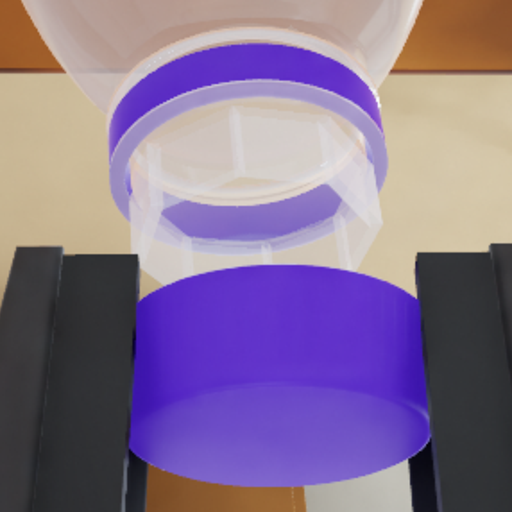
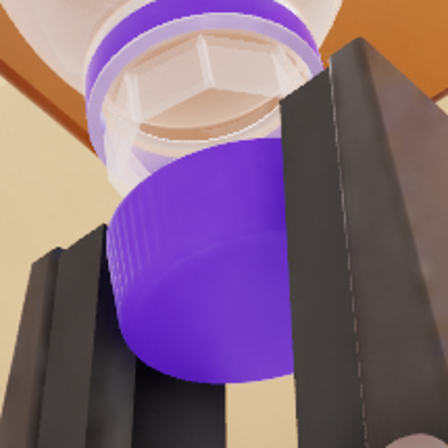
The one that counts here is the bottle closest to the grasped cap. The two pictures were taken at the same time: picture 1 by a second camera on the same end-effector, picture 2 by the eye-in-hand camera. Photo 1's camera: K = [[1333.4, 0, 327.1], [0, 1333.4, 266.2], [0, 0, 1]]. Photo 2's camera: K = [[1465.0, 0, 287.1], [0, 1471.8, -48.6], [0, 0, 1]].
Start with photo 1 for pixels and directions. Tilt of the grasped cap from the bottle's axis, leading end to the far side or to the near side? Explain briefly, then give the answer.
If it were straight, the grasped cap would be seen about 60° from end-on
It's seen about 66° from end-on
Its tail end leans 66 - 60 = 6° to the far side, so its leading end points to the near side
Answer: Near side

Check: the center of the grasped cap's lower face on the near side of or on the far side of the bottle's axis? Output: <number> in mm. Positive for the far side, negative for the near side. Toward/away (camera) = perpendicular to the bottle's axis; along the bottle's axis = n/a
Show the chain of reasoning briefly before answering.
Photo 1: leading end at x=277, y=334, bottle at x=257, y=242
Photo 2: leading end at x=245, y=225, bottle at x=219, y=161
Let g be the gap along the axis, d the offset away from photo 1's camera, and s the offset to the right in photo 1
s ≈ 1.2 mm
In photo 1 it looks 9.7 mm out along the axis: 0.83 g + 0.56 d = 9.7
In photo 2 it looks 1.5 mm across the axis (right is positive): 0.62 d + 0.79 s = 1.5
Solving: g = 11.1 mm, d = 0.9 mm
Answer: 0.9

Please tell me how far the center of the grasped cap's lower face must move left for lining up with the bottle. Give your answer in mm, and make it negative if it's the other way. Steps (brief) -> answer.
Leading end at x=277, y=334, bottle at x=257, y=242
Gap along the axis ≈ 11.0 mm
Pushed straight on, it lands at x=268, y=247
Its miss has a component of 10.6 px right
Scale that way ≈ 9.19 px/mm
Offset = 10.6 / 9.19 = 1.2 mm
Answer: 1.2

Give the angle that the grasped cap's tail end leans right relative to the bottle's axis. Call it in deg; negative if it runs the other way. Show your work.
Leading end at x=277, y=334
10 mm back along its center line: x=279, y=424
If it were straight, that would be at x=287, y=420
The difference has a component of 8.5 px left
At about 9.91 px/mm, that's 8.5 / 9.91 = 0.9 mm
Its tail end leans asin(0.9 / 10) = 5° that way, so its leading end points right
Answer: -5
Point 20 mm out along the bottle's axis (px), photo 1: x=274, y=407
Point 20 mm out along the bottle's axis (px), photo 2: x=243, y=286
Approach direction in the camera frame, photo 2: [-0.17, -0.59, 0.79]
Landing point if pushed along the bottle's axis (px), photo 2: x=231, y=159
